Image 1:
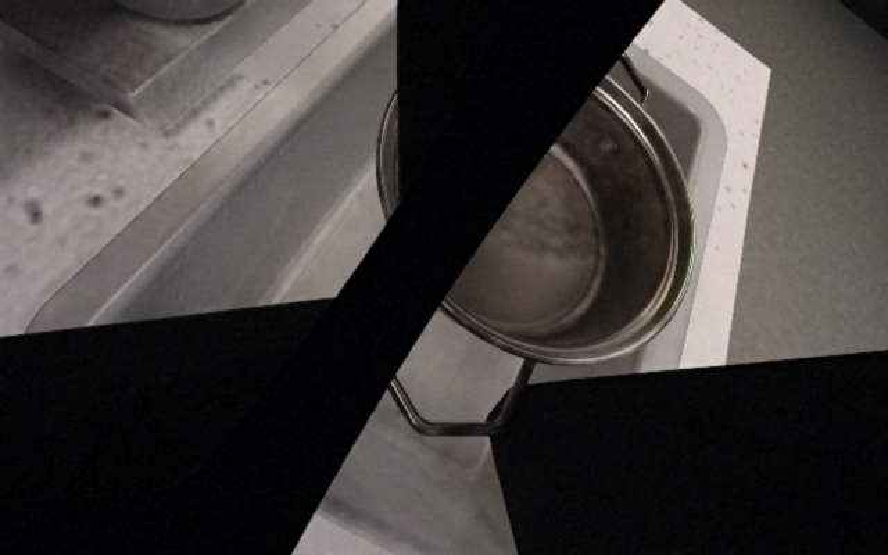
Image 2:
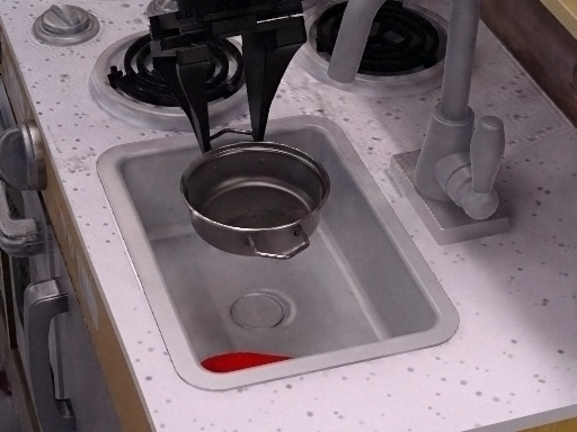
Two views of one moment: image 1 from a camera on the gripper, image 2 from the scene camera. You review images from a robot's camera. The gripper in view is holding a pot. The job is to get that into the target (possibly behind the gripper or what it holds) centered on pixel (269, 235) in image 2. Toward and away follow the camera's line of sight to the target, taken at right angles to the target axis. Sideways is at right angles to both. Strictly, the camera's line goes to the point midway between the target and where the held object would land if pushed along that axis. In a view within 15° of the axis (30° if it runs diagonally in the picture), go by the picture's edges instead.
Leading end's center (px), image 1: x=508, y=223
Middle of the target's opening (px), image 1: x=506, y=194
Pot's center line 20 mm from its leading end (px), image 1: x=537, y=198
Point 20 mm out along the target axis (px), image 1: x=532, y=165
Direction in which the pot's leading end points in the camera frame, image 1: [-0.27, 0.24, 0.93]
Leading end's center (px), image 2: x=255, y=219
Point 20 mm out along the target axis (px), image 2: x=269, y=212
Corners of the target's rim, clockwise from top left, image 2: x=112, y=156, x=321, y=121, x=447, y=325, x=204, y=377
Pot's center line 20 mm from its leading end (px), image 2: x=255, y=196
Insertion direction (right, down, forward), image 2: [-0.03, 0.79, 0.62]
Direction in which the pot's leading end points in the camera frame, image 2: [-0.01, 0.79, 0.62]
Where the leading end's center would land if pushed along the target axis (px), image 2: x=255, y=224
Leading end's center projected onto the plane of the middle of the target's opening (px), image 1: x=503, y=228

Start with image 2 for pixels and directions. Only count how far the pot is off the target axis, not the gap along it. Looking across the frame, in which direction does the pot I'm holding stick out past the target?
To the left.

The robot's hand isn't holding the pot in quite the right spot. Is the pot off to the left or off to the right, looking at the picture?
It's off to the left.

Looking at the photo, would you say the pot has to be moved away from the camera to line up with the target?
No

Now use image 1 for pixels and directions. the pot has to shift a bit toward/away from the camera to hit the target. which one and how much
away, 12.4 mm

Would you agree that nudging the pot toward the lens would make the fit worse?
Yes
